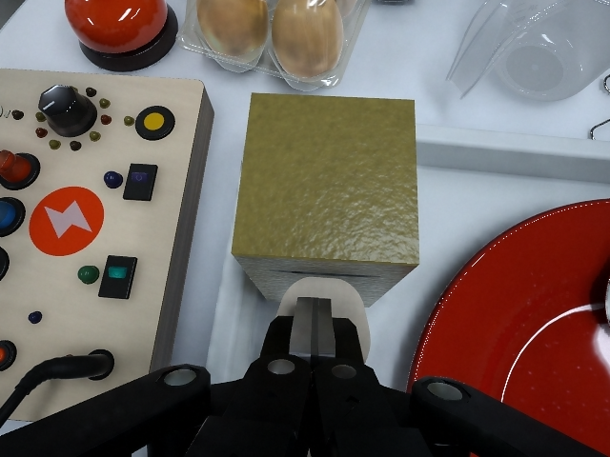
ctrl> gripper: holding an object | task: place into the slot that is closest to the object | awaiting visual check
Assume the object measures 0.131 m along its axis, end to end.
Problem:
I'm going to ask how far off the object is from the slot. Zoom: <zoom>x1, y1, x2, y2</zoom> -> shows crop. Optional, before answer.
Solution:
<zoom>240, 190, 440, 390</zoom>
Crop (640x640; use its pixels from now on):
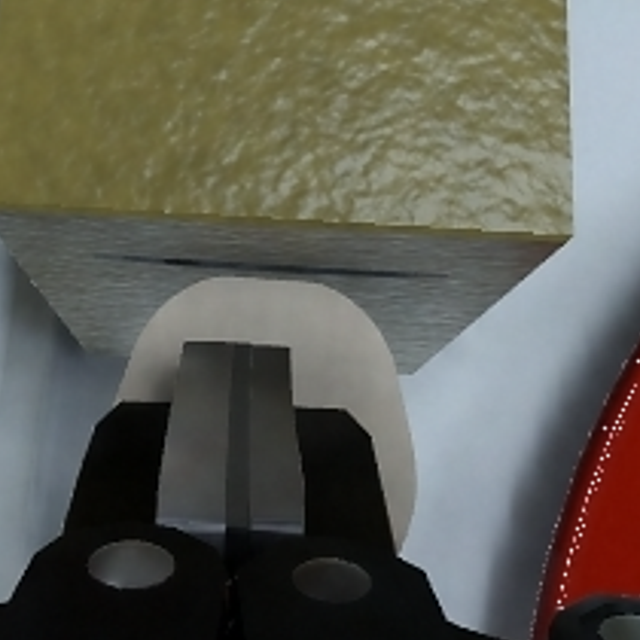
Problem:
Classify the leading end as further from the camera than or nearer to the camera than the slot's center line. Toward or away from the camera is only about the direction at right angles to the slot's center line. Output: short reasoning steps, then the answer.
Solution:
Leading end at (268, 280), slot at (269, 268)
Gap along the axis ≈ 2.5 mm
Pushed straight in, it lands at (269, 257)
Its miss has a component of 11.1 px nearer to the camera
Scale that way ≈ 1.93 px/mm
Offset = 11.1 / 1.93 = 5.8 mm
So: nearer
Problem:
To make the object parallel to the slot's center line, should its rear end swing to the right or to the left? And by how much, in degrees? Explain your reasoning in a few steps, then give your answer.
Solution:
Leading end at (268, 280)
10 mm back along its center line: (262, 375)
If it were straight, that would be at (264, 376)
The difference has a component of 1.1 px to the left
At about 9.7 px/mm, that's 1.1 / 9.7 = 0.1 mm
Its rear end leans asin(0.1 / 10) = 1° that way, so its leading end points to the right
So: 1° right
